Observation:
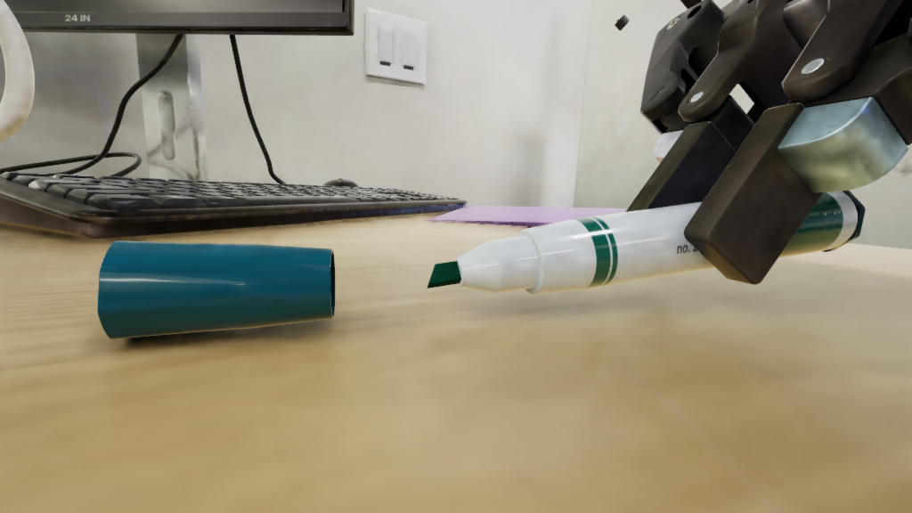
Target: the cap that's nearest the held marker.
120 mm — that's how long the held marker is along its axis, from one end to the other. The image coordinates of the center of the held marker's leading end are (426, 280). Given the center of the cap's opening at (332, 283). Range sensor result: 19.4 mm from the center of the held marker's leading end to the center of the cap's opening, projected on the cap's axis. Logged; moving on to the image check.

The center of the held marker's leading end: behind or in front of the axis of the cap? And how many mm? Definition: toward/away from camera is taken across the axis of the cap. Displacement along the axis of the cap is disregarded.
Hard to tell from this view: probably between 1 mm behind and 14 mm behind. I'd look again from closer, or from another side.
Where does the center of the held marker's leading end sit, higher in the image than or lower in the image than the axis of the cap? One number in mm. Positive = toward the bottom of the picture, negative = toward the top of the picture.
0
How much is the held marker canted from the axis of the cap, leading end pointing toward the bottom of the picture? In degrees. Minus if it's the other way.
7.0
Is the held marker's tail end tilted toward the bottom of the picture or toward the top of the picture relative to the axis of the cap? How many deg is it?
7.0 degrees up
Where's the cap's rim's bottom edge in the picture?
(333, 316)
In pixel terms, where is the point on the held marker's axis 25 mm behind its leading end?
(530, 265)
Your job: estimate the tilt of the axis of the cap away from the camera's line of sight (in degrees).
86.2
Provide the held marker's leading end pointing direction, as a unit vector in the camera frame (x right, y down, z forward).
[-0.96, 0.13, -0.24]
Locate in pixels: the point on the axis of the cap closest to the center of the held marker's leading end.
(429, 280)
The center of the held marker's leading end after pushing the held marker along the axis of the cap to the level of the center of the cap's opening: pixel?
(334, 283)
